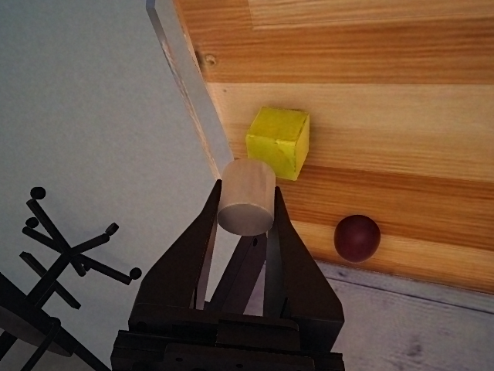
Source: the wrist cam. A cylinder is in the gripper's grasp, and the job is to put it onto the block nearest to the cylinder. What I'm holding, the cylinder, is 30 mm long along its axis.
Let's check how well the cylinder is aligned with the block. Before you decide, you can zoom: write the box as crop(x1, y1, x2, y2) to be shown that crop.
crop(190, 90, 330, 230)
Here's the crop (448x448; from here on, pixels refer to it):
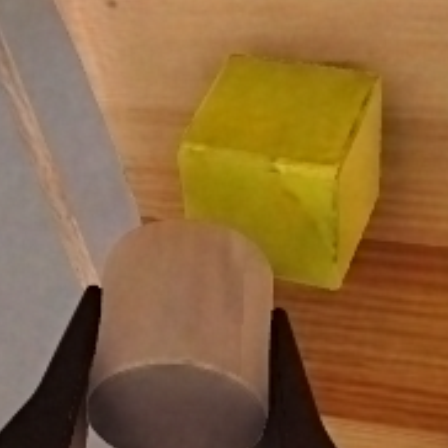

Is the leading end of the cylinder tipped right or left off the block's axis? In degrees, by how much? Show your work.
Leading end at [188, 274]
20 mm back along its center line: [180, 367]
If it were straight, that would be at [143, 358]
The difference has a component of 37.1 px right
At about 6.25 px/mm, that's 37.1 / 6.25 = 5.9 mm
Its tail end leans asin(5.9 / 20) = 17° that way, so its leading end points left
Answer: Left, 17°

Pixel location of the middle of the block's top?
[257, 222]

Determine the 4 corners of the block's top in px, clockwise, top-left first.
[172, 148], [334, 173], [339, 293], [190, 265]

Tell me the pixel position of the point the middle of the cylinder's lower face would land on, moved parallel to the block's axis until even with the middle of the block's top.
[221, 212]
